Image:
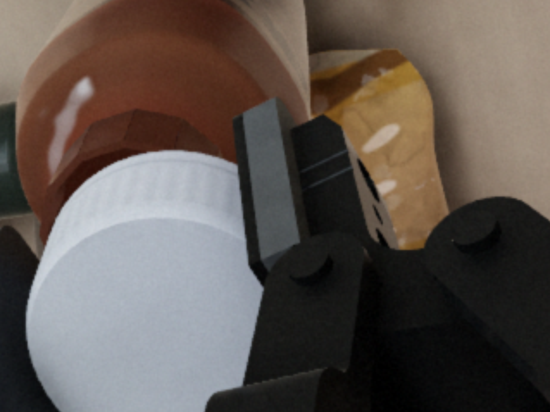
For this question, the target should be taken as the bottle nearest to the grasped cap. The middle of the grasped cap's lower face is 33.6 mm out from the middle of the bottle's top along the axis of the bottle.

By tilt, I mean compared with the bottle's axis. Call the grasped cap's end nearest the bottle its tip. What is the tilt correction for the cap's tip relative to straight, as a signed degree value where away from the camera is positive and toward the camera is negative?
+3.3°
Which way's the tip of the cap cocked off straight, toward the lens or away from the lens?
Toward
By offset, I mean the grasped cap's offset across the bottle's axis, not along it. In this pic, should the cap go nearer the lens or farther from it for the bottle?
Farther
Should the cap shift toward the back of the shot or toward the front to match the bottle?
Toward the back
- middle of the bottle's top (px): x=133, y=230
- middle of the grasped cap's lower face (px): x=178, y=268
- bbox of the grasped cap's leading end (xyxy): [49, 146, 311, 382]
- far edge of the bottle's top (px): x=112, y=314
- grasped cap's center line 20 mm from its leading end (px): x=167, y=341
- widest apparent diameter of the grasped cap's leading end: 265 px
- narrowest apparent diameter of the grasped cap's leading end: 234 px
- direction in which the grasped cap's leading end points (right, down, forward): [0.11, -0.31, 0.94]
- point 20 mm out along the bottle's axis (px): x=118, y=281
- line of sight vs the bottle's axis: 24.2°
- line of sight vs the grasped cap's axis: 28.6°
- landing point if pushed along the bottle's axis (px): x=195, y=184
